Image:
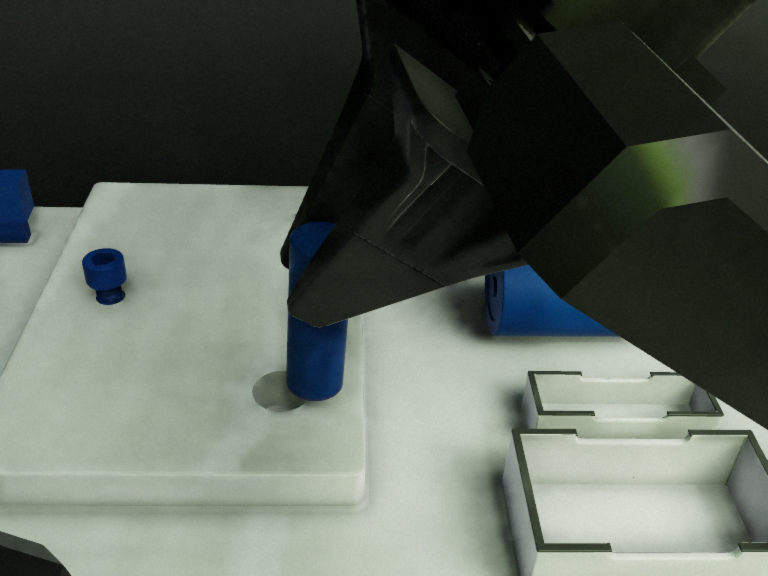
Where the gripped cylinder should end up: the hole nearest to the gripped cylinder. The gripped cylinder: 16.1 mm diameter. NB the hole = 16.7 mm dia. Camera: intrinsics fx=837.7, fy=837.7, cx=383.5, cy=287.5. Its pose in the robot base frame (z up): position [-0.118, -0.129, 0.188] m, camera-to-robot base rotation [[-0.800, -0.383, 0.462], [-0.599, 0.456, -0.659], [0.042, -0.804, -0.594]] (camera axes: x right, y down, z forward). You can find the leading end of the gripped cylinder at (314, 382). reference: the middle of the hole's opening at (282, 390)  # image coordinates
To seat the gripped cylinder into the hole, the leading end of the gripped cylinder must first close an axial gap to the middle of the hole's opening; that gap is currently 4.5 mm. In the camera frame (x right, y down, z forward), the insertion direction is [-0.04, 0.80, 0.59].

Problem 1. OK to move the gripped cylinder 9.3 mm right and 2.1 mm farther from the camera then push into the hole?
No. That move goes the wrong way. Swing the gripped cylinder's rear end 2.6° left, pivoting on its bottom. Move the gripped cylinder 9.3 mm left and 2.1 mm farther from the camera. Then slide it straight in.
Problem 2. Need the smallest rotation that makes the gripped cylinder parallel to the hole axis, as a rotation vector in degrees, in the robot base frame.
[-1, 2, 0]
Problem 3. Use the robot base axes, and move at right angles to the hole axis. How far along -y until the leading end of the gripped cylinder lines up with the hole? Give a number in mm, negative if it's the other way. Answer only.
-4.8
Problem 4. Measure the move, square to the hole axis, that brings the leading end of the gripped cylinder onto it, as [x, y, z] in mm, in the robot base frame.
[8.3, 4.8, 0.0]
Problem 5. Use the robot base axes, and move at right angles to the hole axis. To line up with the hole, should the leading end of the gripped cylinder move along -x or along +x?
+x
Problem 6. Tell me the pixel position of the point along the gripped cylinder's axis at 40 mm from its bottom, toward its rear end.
(320, 268)
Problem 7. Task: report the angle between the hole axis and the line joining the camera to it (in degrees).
46.6°
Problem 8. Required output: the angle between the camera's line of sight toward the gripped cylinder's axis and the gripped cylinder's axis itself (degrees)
46.6°
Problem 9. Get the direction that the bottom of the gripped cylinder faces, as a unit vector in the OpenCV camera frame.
[-0.09, 0.80, 0.60]
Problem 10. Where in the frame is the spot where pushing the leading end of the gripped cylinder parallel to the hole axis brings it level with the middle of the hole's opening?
(314, 393)
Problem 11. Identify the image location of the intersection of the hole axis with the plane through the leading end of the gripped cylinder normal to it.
(281, 378)
